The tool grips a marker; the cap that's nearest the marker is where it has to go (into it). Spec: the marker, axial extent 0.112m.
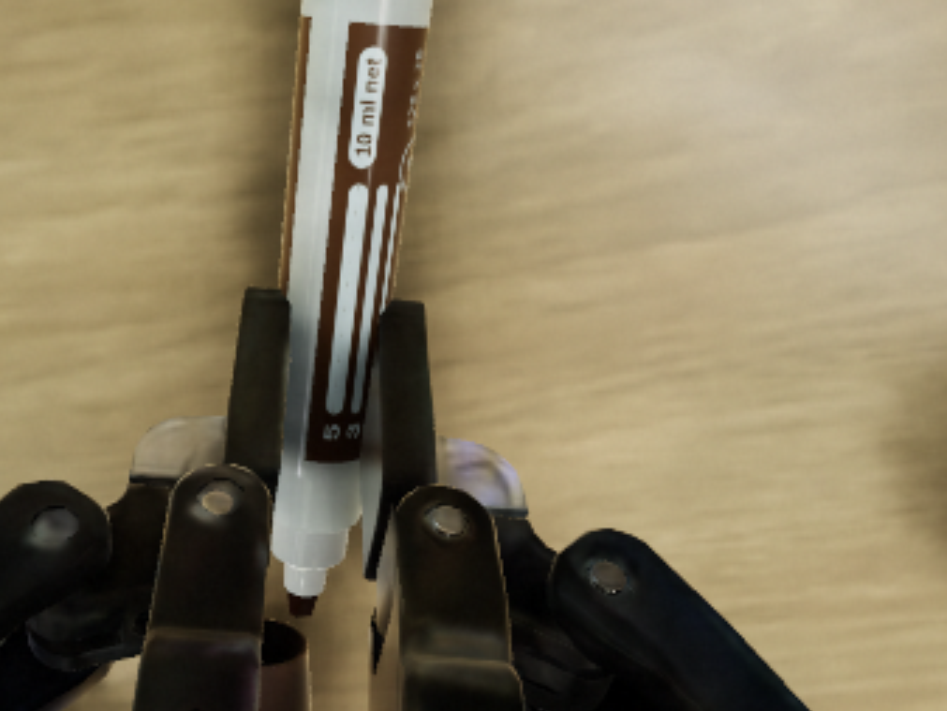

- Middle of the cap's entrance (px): (262, 642)
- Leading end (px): (302, 618)
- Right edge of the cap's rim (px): (304, 643)
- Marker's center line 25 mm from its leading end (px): (316, 484)
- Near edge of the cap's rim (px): (261, 665)
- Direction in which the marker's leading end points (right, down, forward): [-0.09, 0.95, 0.31]
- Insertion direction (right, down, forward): [-0.03, 0.96, 0.27]
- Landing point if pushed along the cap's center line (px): (301, 644)
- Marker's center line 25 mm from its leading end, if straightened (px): (307, 481)

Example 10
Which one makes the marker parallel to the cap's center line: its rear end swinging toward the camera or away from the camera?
Away

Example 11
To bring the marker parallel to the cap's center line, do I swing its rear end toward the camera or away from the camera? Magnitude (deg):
Away, 2°

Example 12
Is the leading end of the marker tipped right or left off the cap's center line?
Left

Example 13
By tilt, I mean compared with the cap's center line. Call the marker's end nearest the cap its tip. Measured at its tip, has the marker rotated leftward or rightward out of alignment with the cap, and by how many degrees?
Leftward, 3°

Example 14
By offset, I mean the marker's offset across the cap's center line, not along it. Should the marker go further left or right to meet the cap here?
left

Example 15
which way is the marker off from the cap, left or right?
right
